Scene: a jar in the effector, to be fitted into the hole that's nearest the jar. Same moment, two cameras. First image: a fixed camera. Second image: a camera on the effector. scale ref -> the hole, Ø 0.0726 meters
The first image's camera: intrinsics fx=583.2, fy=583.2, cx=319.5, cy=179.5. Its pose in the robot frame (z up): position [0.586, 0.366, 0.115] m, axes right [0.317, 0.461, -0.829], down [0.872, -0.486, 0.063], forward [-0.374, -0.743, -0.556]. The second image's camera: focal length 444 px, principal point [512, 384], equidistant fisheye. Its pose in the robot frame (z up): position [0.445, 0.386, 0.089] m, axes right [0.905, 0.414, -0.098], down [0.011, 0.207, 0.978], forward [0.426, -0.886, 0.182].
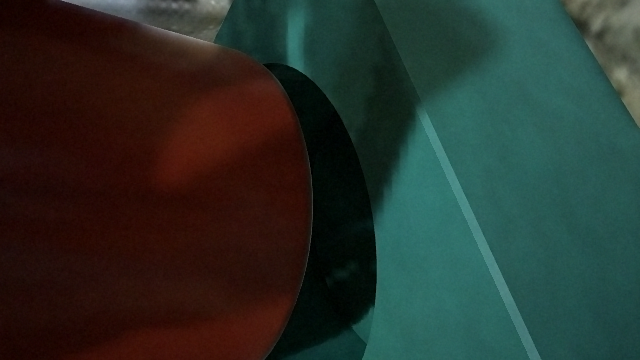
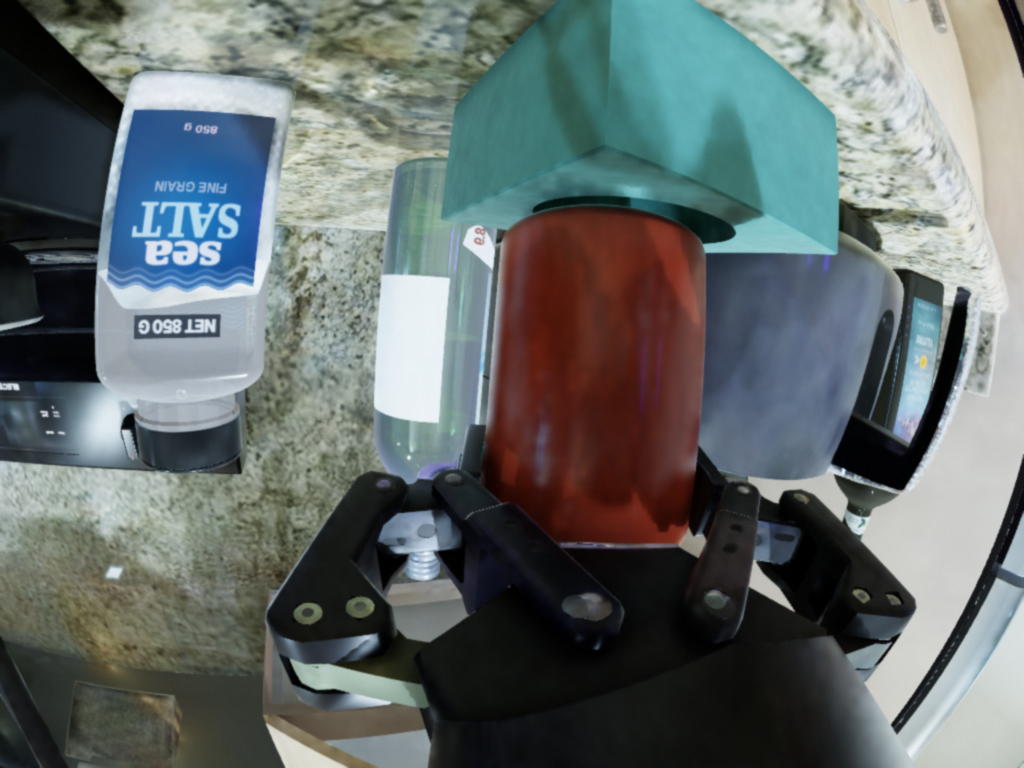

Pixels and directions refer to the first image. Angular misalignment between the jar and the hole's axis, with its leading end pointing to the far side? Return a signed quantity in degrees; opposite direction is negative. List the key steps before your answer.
If it were straight, the jar would be seen about 67° from end-on
It's seen about 58° from end-on
Its rear end leans 67 - 58 = 9° to the near side, so its leading end points to the far side
Final answer: 9
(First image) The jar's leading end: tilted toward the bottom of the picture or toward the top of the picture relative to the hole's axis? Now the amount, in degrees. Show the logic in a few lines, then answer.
Leading end at [214, 216]
30 mm back along its center line: [75, 208]
If it were straight, that would be at [69, 231]
The difference has a component of 21.4 px toward the top of the picture
At about 5.3 px/mm, that's 21.4 / 5.3 = 4.0 mm
Its rear end leans asin(4.0 / 30) = 8° that way, so its leading end points toward the bottom of the picture
Final answer: Down, 8 degrees
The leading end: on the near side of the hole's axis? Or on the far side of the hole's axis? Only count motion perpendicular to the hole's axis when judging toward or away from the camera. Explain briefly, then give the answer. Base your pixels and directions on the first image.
The first image: leading end at [214, 216], hole at [268, 235]
The second image: leading end at [603, 241], hole at [634, 223]
Let g be the gap along the axis, d the offset away from the first image's camera, and s the offset downward in the first image
s ≈ -5.4 mm
In the first image it looks 11.1 mm out along the axis: 0.88 g + 0.47 d + 0.01 s = 11.1
In the second image it looks -10.3 mm across the axis (right is positive): -0.88 d + 0.48 s = -10.3
Solving: g = 8.0 mm, d = 8.8 mm
Final answer: Far side
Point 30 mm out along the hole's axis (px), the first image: [126, 254]
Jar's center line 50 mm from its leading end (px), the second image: [596, 382]
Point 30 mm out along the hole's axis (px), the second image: [626, 306]
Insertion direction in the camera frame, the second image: [0.10, -0.98, -0.18]
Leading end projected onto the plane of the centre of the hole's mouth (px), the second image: [605, 220]
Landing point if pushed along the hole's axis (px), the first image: [247, 213]
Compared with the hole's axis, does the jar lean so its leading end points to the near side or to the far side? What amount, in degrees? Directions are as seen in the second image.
Far side, 11 degrees
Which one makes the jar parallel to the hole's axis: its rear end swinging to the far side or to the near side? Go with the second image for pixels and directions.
Far side
